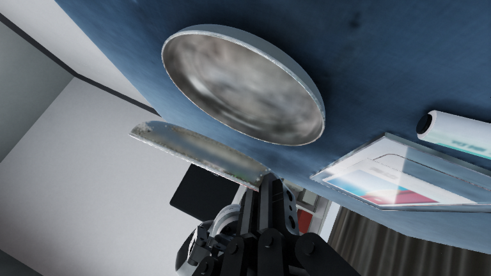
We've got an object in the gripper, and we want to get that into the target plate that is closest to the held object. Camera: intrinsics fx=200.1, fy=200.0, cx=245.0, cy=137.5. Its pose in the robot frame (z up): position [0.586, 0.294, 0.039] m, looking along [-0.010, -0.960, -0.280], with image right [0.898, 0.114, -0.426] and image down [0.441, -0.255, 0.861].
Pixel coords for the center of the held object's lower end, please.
(218,150)
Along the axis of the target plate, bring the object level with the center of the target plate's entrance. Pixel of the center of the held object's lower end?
(236,115)
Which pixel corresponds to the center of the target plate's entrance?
(239,104)
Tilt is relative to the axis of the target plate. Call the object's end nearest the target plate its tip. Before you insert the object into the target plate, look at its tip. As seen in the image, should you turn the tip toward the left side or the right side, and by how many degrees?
The right side, 3 degrees
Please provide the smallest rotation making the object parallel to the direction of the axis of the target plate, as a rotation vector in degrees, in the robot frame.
[-4, -3, 0]
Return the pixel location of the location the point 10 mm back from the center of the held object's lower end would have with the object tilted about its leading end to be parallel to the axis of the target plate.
(213,160)
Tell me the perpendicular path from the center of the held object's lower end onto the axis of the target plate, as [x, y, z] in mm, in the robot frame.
[0.3, 24.2, 0.0]
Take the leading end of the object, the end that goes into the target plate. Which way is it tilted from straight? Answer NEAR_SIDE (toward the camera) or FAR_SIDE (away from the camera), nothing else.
NEAR_SIDE
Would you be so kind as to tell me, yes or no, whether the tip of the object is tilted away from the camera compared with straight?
No
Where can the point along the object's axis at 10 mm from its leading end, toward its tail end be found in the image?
(213,160)
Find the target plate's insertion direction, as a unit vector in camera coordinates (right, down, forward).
[0.43, -0.86, 0.28]
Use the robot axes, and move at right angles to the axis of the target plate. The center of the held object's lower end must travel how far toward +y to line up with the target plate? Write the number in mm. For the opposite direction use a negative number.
24.2
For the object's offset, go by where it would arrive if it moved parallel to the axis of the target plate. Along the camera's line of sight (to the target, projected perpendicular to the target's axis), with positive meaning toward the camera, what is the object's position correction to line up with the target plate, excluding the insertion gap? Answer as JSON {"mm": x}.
{"mm": 24.1}
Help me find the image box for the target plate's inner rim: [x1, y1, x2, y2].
[163, 35, 322, 144]
